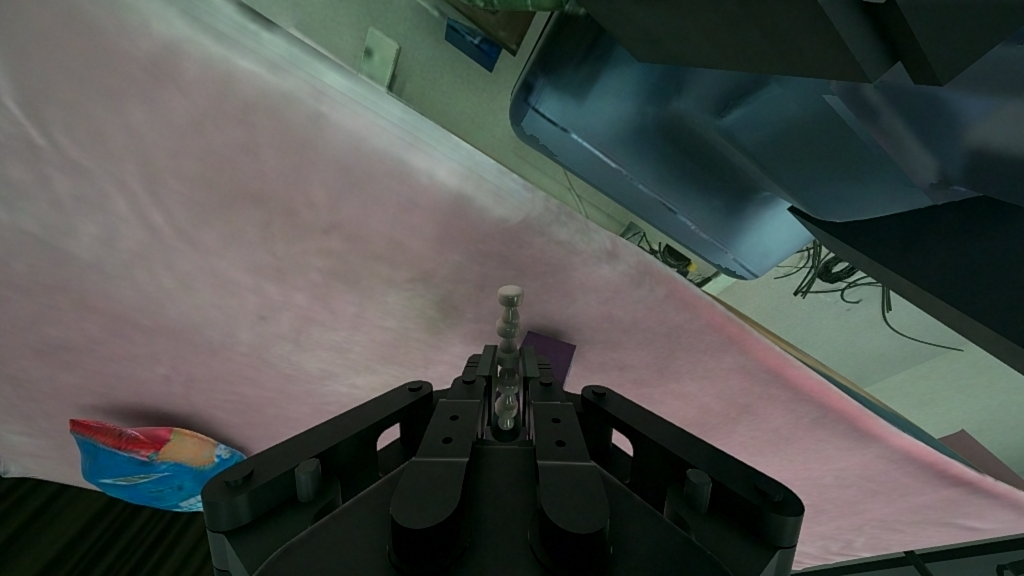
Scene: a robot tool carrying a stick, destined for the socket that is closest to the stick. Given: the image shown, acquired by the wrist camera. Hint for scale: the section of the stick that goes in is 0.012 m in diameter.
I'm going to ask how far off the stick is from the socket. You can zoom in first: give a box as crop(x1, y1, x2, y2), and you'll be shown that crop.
crop(440, 370, 550, 480)
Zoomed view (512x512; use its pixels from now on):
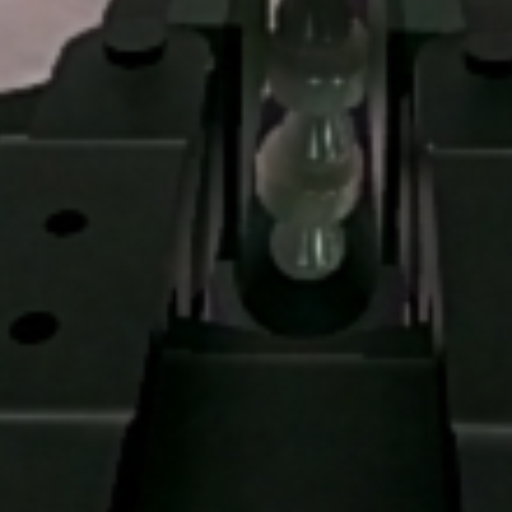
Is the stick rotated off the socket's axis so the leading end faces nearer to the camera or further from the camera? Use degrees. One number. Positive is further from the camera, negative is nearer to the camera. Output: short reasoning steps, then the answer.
Leading end at (307, 255)
30 mm back along its center line: (311, 56)
If it were straight, that would be at (309, 112)
The difference has a component of 60.3 px further from the camera
At about 8.1 px/mm, that's 60.3 / 8.1 = 7.4 mm
Its rear end leans asin(7.4 / 30) = 14° that way, so its leading end points nearer to the camera
Answer: -14
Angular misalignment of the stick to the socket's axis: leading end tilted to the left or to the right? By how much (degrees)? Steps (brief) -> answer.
Leading end at (307, 255)
30 mm back along its center line: (311, 56)
If it were straight, that would be at (309, 112)
The difference has a component of 1.0 px to the right
At about 9.22 px/mm, that's 1.0 / 9.22 = 0.1 mm
Its rear end leans asin(0.1 / 30) = 0° that way
Answer: 0 deg
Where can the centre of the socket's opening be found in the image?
(305, 266)
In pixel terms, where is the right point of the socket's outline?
(378, 267)
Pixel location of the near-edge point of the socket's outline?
(304, 341)
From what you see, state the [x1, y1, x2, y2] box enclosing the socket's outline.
[232, 198, 378, 341]
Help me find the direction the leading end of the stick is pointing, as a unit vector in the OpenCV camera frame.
[-0.02, 0.92, 0.40]
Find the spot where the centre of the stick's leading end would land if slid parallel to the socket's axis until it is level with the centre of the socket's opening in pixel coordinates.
(307, 268)
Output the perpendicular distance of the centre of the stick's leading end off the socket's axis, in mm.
0.3
